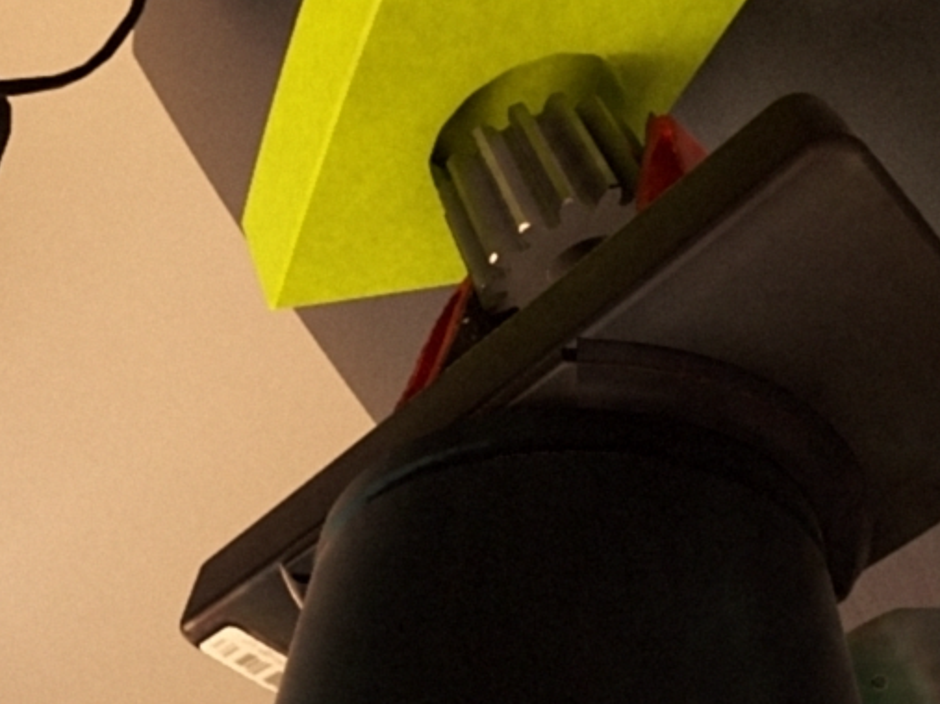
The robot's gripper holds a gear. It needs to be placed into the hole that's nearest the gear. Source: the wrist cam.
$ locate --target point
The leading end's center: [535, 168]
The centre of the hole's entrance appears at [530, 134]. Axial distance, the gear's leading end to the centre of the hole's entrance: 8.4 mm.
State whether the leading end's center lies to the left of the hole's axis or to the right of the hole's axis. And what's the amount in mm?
2.9 mm left

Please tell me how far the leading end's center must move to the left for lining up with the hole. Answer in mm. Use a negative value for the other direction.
-2.9

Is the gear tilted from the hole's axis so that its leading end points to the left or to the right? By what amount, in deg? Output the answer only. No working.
2° right

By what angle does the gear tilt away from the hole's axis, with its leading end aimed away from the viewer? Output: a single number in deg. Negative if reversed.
6

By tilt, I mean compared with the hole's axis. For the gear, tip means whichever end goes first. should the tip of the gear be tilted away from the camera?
no

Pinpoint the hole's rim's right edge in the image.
[623, 79]

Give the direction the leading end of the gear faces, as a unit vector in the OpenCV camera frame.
[-0.39, -0.73, 0.56]

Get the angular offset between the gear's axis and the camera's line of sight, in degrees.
52

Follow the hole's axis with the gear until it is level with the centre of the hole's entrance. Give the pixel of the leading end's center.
[518, 140]

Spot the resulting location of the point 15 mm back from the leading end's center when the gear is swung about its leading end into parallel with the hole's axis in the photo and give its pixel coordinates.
[567, 224]
